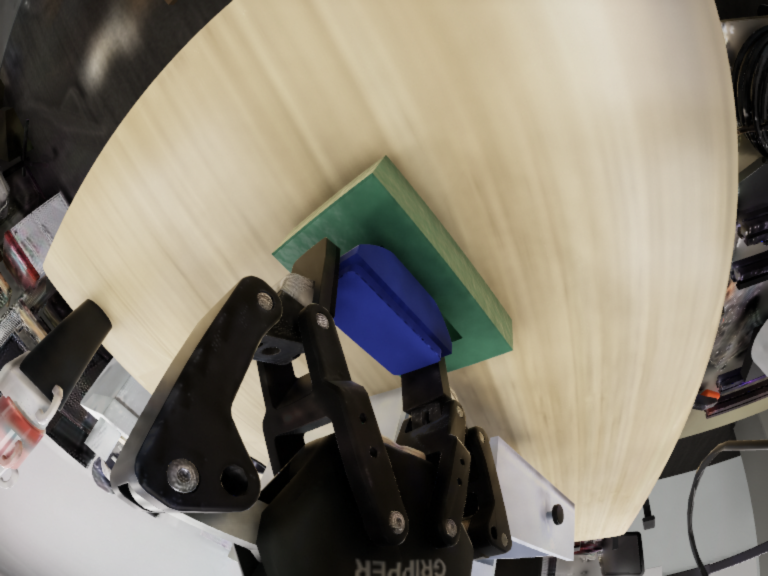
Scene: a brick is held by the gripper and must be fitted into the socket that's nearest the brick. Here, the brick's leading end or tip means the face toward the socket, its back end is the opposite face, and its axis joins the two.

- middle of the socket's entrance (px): x=399, y=308
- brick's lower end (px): x=386, y=292
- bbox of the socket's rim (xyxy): [331, 245, 463, 356]
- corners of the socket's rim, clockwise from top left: x=331, y=276, x=381, y=245, x=463, y=338, x=412, y=356
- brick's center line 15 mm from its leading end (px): x=380, y=315
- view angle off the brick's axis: 42.5 deg
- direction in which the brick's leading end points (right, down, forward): [0.15, -0.65, 0.74]
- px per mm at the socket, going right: 2.0
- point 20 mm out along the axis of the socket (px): x=390, y=338
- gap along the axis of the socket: 4.8 mm
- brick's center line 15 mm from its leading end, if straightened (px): x=377, y=314
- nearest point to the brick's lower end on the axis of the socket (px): x=397, y=314
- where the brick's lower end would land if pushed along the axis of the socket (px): x=388, y=285
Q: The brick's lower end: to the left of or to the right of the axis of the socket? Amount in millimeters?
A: left, 8.3 mm
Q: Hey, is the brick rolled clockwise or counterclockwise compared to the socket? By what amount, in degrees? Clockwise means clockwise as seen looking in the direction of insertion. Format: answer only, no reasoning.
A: clockwise, 2.0 deg
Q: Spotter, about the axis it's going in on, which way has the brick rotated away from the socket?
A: Clockwise
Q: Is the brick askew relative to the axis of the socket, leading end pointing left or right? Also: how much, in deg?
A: left, 5.1 deg
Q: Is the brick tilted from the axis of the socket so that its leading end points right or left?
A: left
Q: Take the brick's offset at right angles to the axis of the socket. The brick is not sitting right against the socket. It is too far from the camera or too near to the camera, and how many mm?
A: Too near to the camera, by 11.6 mm.
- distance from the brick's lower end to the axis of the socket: 14.3 mm
